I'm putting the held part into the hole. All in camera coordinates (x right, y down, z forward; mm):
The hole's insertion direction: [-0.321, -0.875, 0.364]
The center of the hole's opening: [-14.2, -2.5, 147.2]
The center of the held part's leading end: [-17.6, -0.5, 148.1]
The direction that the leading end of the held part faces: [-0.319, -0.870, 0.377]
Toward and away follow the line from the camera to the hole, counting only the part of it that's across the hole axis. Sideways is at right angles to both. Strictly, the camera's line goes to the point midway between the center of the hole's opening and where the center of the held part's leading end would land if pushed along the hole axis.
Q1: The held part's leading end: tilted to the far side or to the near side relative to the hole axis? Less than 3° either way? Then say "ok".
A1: ok
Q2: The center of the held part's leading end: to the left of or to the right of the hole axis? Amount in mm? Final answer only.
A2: 4 mm left
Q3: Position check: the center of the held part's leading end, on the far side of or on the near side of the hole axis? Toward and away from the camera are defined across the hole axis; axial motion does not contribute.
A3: Far side
